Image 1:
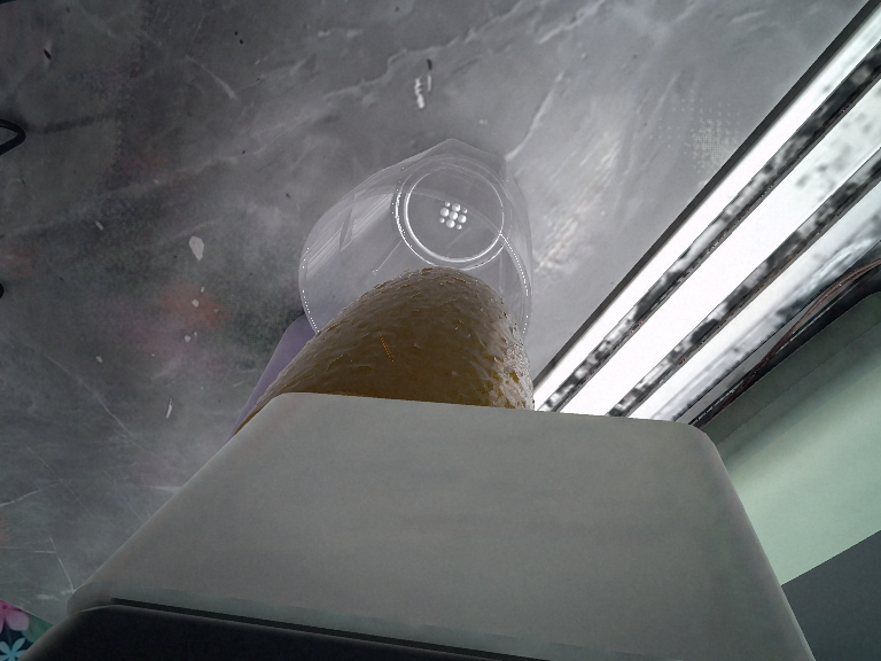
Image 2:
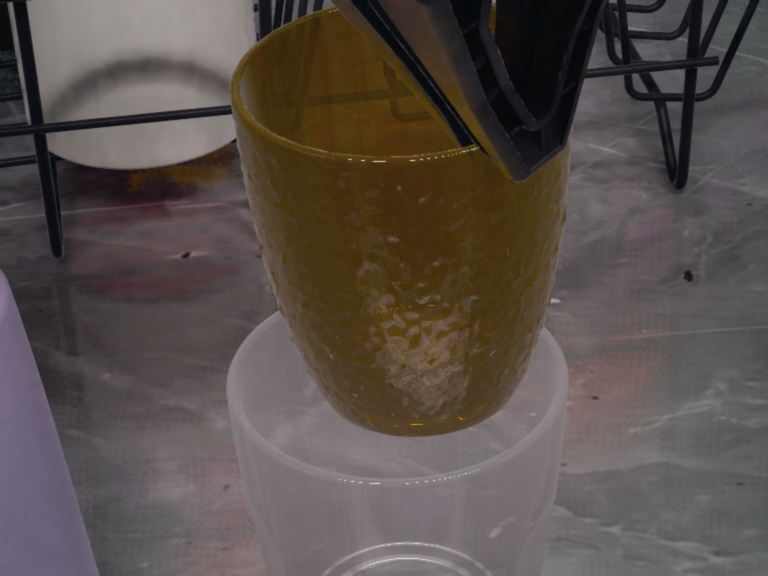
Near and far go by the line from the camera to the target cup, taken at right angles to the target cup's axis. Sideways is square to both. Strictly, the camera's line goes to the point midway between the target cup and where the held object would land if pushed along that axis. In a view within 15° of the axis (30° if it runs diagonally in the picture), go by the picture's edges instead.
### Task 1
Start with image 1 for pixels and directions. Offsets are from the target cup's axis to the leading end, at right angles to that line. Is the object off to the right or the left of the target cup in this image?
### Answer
The right

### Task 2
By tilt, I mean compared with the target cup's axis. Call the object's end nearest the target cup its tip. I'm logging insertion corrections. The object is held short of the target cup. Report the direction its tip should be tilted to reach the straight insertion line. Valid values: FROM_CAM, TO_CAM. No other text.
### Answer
FROM_CAM

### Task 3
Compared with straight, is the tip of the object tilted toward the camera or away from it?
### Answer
The tip is tilted 1.7° toward the camera.
